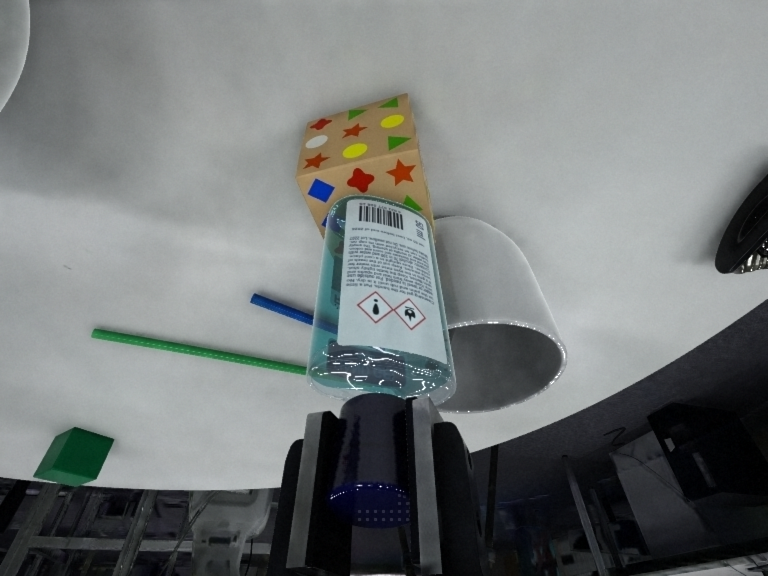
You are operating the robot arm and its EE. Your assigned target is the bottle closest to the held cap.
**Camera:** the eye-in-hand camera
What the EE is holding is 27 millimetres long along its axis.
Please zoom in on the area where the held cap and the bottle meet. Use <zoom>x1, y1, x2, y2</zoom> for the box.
<zoom>260, 330, 470, 540</zoom>
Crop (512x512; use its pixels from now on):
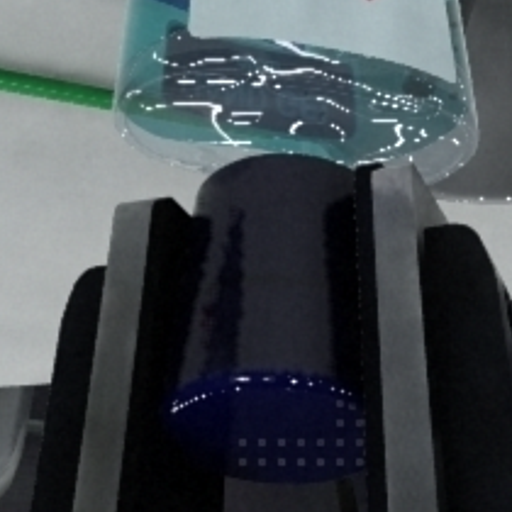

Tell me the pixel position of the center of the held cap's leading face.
(290, 211)

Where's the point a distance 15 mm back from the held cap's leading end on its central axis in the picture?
(282, 328)

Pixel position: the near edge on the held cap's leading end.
(289, 150)

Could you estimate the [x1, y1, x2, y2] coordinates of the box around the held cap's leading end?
[194, 151, 386, 264]

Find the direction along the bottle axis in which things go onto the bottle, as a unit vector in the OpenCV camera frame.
[-0.02, -0.73, 0.68]

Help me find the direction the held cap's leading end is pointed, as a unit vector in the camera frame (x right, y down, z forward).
[0.05, -0.61, 0.79]

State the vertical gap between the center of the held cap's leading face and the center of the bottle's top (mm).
6

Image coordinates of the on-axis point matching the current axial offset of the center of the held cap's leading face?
(302, 212)

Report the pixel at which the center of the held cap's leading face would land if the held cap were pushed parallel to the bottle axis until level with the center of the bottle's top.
(289, 166)

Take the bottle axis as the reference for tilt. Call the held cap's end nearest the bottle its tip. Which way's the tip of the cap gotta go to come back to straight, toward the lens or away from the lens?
Toward

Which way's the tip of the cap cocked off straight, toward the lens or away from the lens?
Away

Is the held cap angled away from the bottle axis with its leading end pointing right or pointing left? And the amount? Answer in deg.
3.7° right

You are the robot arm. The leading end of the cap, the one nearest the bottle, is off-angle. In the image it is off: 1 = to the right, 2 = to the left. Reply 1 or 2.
1
